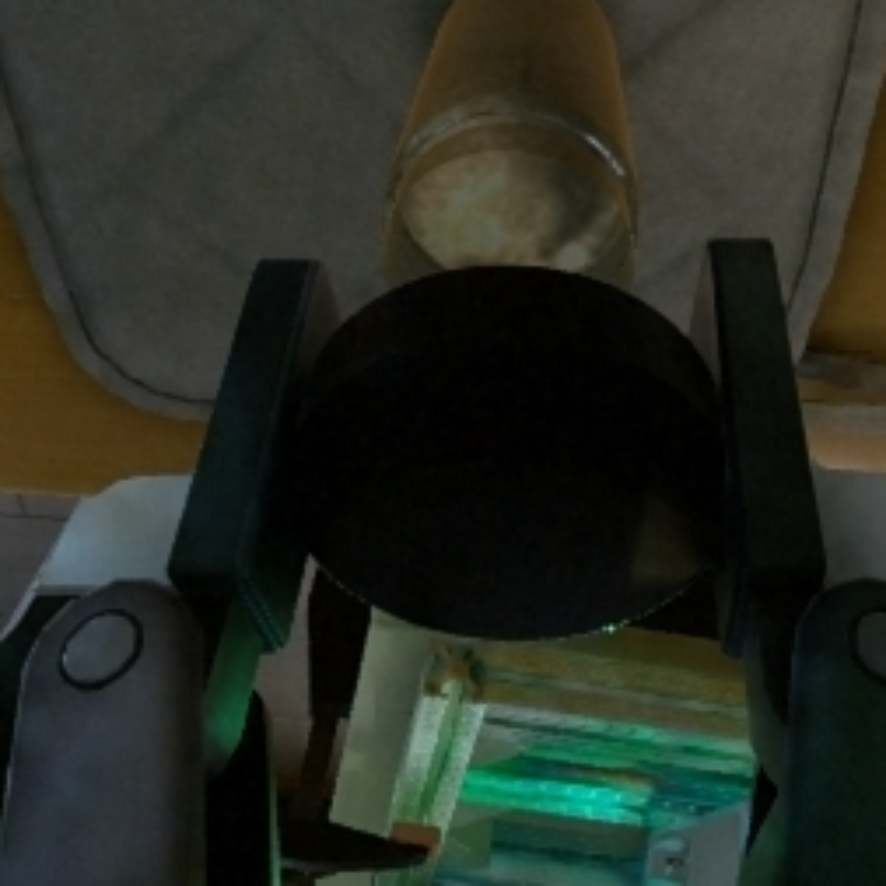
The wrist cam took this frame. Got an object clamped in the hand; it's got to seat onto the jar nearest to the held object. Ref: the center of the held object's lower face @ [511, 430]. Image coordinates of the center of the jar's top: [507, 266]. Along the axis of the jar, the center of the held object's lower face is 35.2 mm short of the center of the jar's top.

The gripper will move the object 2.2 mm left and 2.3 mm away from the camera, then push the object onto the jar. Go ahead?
Not yet. Tilt the object's rear end 3 degrees towards the camera, pivoting on its leading end. Then make that move, and guide it straight on.
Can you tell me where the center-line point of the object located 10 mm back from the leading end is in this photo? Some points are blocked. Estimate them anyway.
[508, 507]
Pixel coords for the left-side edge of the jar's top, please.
[380, 255]
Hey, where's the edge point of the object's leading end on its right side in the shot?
[716, 445]
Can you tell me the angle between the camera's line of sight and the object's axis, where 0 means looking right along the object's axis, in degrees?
46 degrees
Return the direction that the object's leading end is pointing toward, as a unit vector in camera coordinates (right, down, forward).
[0.02, -0.56, 0.83]
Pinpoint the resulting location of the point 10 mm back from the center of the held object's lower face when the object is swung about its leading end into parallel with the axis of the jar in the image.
[506, 503]
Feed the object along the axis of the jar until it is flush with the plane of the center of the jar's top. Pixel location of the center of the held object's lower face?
[524, 253]
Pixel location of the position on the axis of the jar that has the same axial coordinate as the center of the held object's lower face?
[489, 444]
